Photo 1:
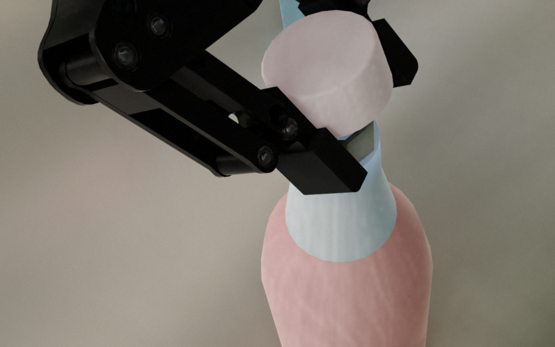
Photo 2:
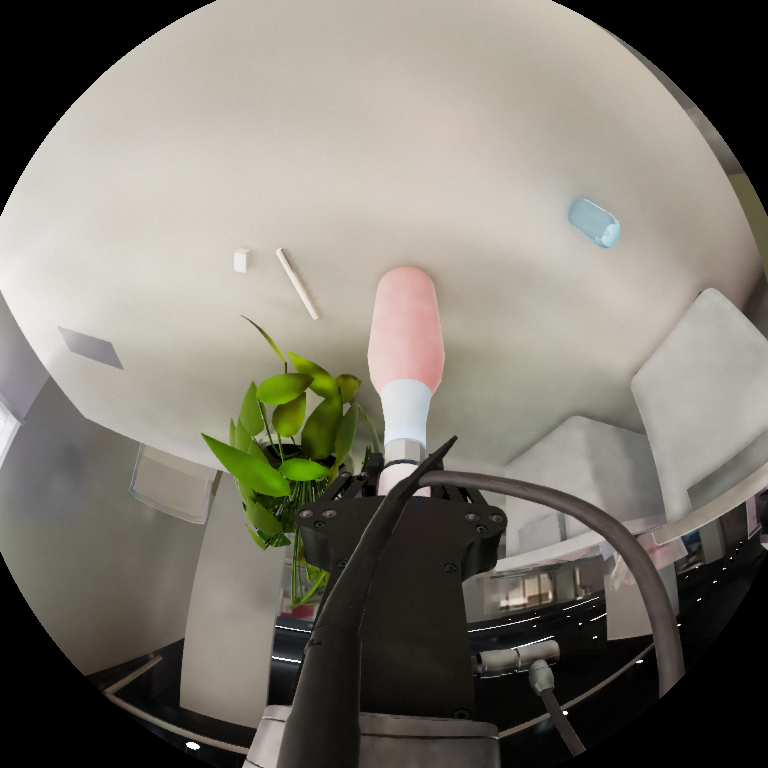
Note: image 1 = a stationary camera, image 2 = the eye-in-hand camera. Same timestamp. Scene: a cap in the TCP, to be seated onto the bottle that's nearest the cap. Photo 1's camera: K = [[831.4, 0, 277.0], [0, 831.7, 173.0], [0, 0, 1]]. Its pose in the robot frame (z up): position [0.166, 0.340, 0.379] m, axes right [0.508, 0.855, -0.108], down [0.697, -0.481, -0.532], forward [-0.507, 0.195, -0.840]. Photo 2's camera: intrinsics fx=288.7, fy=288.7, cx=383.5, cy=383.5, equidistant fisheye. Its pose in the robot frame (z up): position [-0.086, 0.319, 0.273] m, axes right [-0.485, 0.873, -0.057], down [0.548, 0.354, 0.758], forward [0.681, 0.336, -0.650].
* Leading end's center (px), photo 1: (336, 94)
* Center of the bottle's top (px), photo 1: (330, 108)
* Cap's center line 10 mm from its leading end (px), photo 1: (324, 67)
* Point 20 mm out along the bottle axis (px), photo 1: (325, 59)
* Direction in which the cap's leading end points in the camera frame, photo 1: [0.34, 0.59, 0.73]
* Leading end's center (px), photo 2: (404, 479)
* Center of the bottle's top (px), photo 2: (404, 467)
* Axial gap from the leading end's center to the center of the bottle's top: 7 mm
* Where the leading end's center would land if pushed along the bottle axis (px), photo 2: (405, 468)
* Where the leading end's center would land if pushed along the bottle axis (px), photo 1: (337, 110)
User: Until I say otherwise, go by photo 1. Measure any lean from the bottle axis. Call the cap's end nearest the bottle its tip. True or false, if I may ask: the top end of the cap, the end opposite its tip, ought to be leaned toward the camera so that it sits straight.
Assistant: True
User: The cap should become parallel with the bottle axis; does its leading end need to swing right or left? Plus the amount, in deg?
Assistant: 13° left
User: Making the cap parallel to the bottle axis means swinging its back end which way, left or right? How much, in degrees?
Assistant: 13° right
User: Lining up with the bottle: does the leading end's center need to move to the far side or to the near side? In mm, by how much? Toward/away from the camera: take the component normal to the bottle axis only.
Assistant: 1 mm to the far side
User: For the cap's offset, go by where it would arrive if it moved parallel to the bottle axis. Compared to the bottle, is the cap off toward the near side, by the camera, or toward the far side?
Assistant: Toward the near side, 1 mm.
